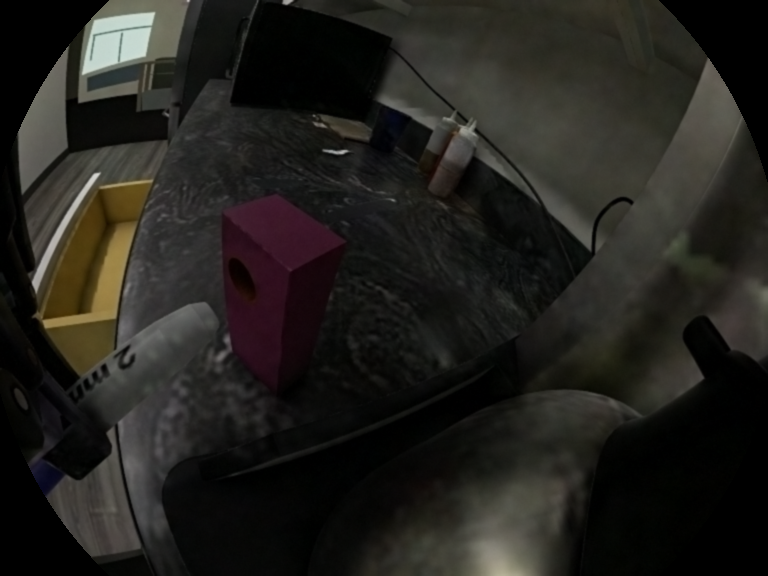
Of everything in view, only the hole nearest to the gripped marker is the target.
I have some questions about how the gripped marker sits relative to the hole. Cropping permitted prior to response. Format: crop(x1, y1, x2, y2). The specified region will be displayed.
crop(60, 160, 350, 450)
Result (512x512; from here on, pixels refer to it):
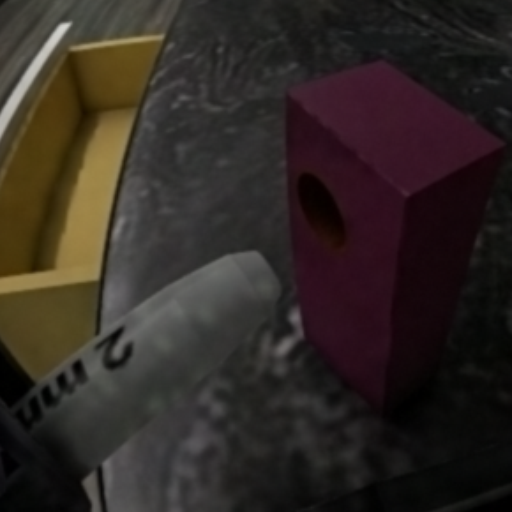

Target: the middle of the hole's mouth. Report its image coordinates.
(320, 211)

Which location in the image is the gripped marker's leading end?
(268, 271)

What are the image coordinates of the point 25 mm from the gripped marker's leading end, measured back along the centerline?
(176, 339)

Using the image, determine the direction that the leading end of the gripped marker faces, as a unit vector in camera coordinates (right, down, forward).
[0.52, -0.50, 0.70]

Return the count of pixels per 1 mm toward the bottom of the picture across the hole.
3.9

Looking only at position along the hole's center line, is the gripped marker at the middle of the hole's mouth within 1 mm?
No

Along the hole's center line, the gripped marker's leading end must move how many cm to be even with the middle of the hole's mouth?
2.33 cm

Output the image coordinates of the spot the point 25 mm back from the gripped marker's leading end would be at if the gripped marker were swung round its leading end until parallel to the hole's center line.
(172, 332)

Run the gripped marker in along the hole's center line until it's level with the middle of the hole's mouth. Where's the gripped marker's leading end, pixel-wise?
(350, 222)

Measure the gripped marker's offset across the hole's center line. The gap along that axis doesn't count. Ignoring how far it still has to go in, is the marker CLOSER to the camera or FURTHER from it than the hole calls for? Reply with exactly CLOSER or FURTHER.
CLOSER

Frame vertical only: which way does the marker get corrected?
Toward the top

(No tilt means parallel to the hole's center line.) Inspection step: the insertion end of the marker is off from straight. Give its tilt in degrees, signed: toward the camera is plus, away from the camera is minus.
3.3°

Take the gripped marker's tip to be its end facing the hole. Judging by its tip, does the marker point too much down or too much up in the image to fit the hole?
up

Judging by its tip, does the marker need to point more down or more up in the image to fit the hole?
down

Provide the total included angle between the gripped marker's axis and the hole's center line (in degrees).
4.9
